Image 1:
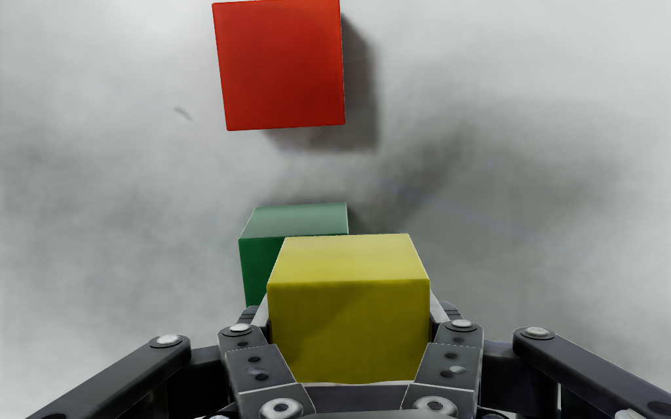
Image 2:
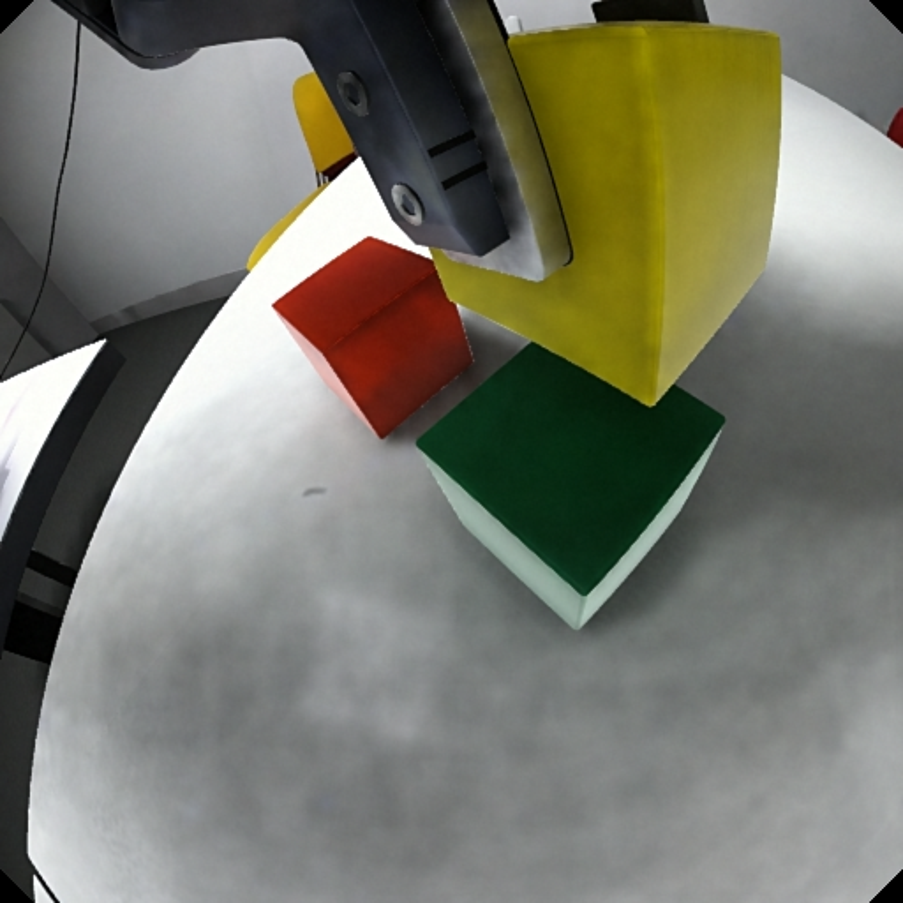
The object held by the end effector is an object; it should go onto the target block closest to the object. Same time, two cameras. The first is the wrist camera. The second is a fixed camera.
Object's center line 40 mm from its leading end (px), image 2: (586, 78)
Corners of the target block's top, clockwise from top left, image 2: (410, 441), (557, 316), (729, 416), (585, 598)
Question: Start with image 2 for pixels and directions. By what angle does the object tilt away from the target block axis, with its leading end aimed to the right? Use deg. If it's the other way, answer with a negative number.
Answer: 3
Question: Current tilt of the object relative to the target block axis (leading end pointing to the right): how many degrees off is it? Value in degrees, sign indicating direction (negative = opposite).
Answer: 3
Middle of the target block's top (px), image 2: (572, 427)
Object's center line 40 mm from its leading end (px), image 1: (349, 341)
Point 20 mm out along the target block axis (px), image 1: (293, 308)
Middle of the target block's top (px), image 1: (297, 287)
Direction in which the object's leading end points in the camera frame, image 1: [0.01, -0.24, 0.97]
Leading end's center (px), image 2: (612, 277)
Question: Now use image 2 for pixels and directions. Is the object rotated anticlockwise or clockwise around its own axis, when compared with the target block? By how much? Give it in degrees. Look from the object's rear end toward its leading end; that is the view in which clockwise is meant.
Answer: Clockwise, 1°
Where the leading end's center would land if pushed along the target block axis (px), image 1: (347, 270)
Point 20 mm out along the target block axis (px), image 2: (570, 361)
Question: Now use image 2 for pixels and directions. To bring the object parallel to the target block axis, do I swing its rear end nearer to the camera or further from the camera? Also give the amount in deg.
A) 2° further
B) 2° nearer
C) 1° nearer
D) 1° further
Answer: B
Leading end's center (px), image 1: (348, 292)
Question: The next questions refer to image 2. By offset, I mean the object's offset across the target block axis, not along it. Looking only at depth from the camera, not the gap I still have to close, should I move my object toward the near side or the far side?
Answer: Toward the near side.
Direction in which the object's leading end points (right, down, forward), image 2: [0.29, 0.55, 0.78]
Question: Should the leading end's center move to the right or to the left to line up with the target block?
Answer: Left
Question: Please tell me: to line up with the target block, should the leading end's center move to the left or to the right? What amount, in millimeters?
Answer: Left, 7.9 mm
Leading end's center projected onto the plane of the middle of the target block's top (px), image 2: (610, 350)
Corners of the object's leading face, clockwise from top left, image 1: (284, 236), (408, 232), (408, 345), (291, 348)
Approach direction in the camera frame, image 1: [0.00, -0.30, 0.95]
